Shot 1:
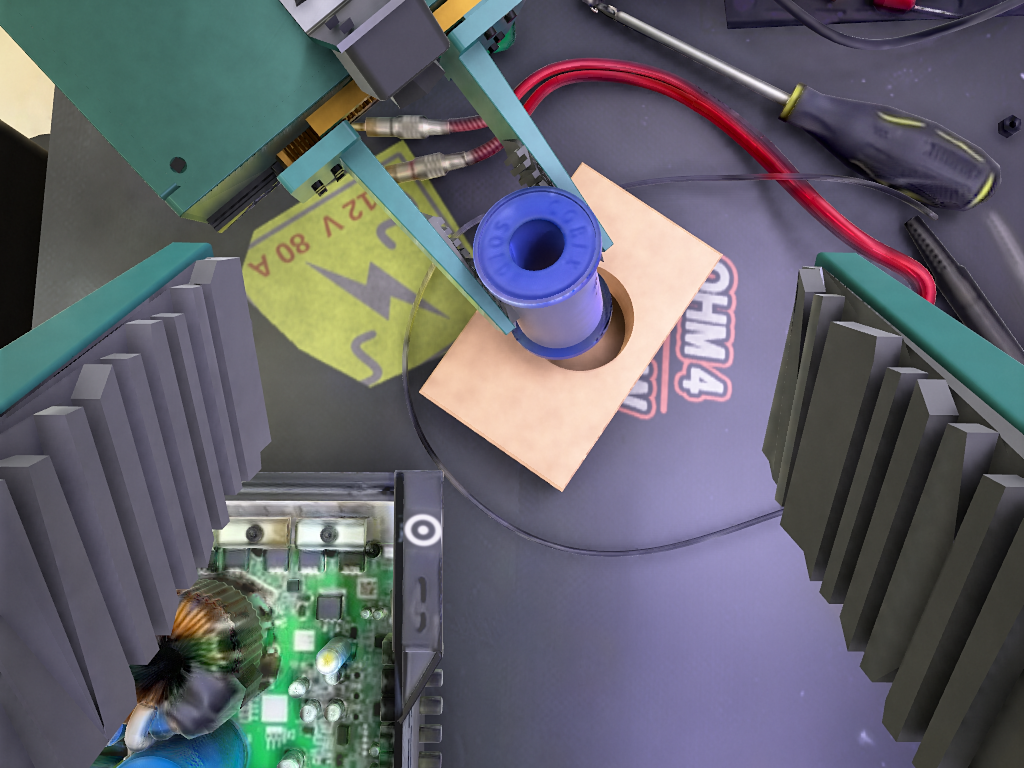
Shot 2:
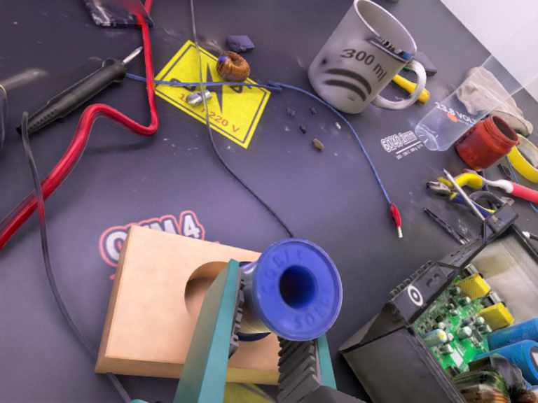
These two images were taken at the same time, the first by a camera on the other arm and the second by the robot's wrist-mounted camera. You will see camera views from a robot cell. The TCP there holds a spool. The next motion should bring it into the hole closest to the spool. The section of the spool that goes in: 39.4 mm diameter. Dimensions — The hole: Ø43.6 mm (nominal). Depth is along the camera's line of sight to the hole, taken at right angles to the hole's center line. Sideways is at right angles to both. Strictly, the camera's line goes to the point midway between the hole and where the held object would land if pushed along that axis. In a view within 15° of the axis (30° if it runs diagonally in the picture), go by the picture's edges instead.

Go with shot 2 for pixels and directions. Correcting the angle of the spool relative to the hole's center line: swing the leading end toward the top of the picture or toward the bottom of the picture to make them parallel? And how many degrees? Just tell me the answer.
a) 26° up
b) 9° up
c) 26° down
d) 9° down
d
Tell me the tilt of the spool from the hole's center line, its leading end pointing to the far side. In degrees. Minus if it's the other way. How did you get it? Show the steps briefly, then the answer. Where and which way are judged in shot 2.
Leading end at x=247, y=300
50 mm back along its center line: x=296, y=286
If it were straight, that would be at x=299, y=258
The difference has a component of 18.0 px to the near side
At about 1.85 px/mm, that's 18.0 / 1.85 = 9.7 mm
Its rear end leans asin(9.7 / 50) = 11° that way, so its leading end points to the far side
Final answer: 11
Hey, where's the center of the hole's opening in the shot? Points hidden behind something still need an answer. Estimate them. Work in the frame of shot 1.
x=579, y=316
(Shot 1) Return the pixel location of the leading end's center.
x=559, y=309
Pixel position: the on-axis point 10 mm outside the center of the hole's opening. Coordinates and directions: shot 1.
x=581, y=311
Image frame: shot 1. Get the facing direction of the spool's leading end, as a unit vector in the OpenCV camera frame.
[0.19, 0.27, 0.94]
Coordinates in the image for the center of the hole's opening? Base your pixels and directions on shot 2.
x=223, y=298
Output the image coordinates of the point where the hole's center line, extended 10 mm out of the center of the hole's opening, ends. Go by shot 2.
x=231, y=291
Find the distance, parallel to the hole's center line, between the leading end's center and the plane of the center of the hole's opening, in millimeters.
17.0 mm
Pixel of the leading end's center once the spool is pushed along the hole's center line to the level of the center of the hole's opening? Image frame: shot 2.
x=233, y=312
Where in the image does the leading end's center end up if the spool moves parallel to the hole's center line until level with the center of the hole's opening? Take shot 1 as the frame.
x=556, y=318
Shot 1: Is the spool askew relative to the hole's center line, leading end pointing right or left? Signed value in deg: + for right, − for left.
11
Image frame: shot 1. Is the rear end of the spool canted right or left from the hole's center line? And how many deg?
left, 11°
